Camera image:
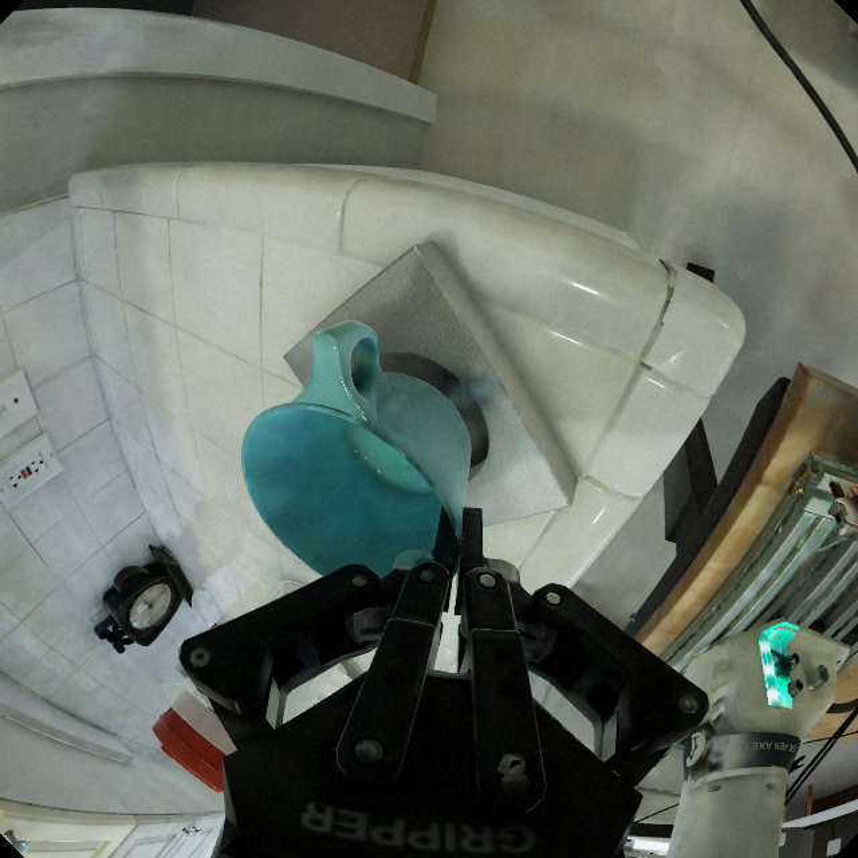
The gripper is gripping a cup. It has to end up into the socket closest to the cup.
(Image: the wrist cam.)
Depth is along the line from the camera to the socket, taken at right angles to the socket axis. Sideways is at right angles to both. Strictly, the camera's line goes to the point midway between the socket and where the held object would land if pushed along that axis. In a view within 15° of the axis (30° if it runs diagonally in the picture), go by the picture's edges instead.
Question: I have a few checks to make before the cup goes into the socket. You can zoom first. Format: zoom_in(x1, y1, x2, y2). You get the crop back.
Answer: zoom_in(290, 280, 600, 590)
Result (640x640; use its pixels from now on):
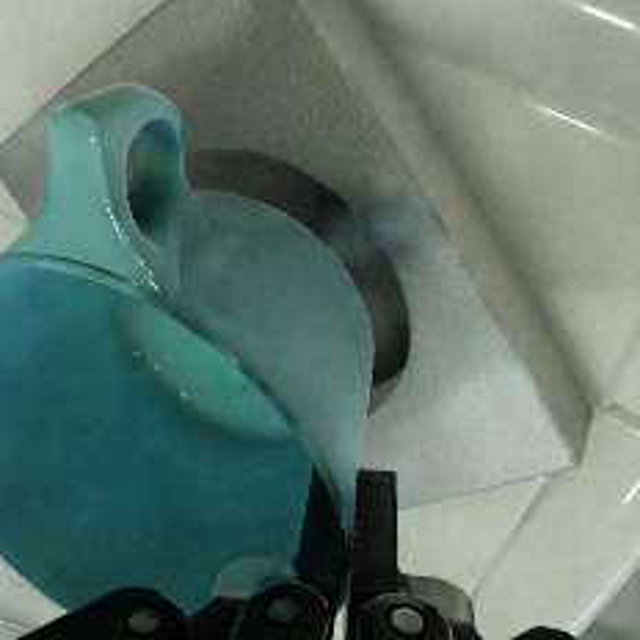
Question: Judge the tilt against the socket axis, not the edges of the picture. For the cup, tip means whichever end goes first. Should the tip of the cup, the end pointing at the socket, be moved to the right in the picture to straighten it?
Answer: Yes
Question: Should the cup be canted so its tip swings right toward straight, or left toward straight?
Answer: Right
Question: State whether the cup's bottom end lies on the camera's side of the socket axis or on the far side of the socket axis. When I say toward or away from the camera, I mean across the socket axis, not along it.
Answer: far side
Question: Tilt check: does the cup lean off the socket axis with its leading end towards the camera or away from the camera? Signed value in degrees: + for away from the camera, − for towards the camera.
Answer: +2.4
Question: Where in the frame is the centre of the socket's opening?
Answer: (255, 302)
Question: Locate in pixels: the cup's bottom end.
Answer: (238, 318)
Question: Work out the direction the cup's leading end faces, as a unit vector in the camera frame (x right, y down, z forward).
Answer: [0.36, -0.51, 0.78]
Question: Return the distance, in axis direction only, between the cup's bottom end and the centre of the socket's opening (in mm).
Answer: 4.5 mm
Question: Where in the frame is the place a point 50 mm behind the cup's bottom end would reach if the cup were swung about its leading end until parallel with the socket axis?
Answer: (121, 445)
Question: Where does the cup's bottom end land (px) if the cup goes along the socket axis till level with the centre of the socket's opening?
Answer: (247, 309)
